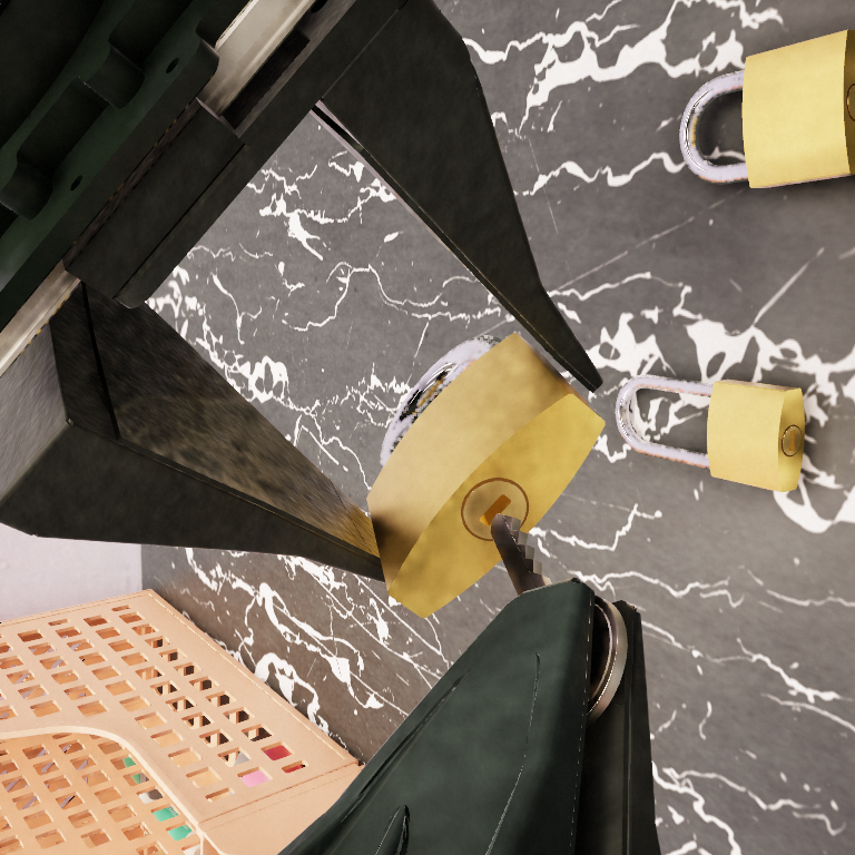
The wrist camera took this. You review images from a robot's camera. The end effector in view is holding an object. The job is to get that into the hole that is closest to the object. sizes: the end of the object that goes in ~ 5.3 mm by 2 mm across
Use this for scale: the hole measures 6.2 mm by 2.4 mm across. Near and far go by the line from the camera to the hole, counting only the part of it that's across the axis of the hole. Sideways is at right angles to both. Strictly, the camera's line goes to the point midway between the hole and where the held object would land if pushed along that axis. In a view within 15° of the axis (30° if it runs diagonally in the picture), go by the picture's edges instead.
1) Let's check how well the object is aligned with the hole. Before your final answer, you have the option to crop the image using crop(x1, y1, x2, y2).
crop(400, 410, 590, 600)
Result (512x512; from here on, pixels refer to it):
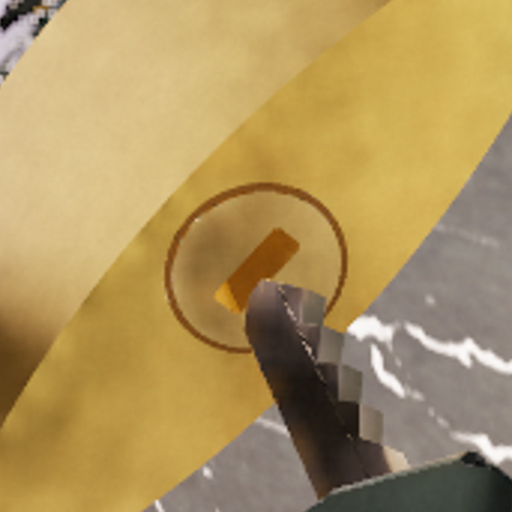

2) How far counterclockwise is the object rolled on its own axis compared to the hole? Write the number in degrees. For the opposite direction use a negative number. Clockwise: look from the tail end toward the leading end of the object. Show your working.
Across its leading end, its midline runs from [248, 315] to [280, 271]
Matched to the hole, that would run from [244, 313] to [284, 273]
So it's rolled about 11° counterclockwise
=> 11

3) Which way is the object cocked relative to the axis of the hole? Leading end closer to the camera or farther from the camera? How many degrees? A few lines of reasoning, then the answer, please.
If it were straight, the object would be seen about 29° from end-on
It's seen about 40° from end-on
Its tail end leans 40 - 29 = 11° farther from the camera, so its leading end points closer to the camera
=> closer, 11°

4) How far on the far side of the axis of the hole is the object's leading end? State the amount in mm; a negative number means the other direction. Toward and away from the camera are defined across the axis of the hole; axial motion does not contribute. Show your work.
Leading end at [264, 293], hole at [257, 270]
Gap along the axis ≈ 10.8 mm
Pushed straight in, it lands at [225, 219]
Its miss has a component of 60.6 px closer to the camera
Scale that way ≈ 14.08 px/mm
Offset = 60.6 / 14.08 = 4.3 mm
=> -4.3
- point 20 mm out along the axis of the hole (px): [336, 421]
